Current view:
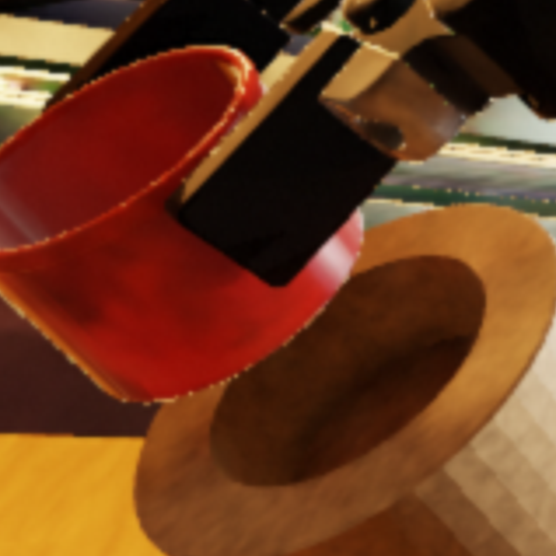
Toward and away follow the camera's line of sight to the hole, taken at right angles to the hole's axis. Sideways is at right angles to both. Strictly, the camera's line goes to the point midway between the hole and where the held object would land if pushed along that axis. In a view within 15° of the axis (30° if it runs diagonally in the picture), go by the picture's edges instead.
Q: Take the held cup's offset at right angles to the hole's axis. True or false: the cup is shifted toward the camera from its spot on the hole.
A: False

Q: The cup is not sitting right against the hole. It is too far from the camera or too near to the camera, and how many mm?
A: Too far from the camera, by 24.6 mm.

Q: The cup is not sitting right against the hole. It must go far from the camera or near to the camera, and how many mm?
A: Near to the camera, by 24.6 mm.

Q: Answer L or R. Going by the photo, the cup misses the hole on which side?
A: L

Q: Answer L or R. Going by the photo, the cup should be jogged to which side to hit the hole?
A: R

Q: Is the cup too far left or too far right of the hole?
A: left
